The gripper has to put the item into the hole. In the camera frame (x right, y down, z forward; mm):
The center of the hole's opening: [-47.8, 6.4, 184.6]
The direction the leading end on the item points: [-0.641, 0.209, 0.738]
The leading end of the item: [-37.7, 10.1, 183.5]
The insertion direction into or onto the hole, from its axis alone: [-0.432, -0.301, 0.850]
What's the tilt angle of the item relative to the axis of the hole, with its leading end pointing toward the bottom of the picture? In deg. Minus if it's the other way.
26.3
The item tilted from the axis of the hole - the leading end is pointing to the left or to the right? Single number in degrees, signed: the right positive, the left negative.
-17.9
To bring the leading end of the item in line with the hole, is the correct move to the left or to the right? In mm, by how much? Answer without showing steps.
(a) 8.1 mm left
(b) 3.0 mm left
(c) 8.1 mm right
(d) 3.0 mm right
a
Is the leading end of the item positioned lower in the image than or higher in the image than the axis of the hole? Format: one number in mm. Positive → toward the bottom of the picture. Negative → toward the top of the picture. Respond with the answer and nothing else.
3.1
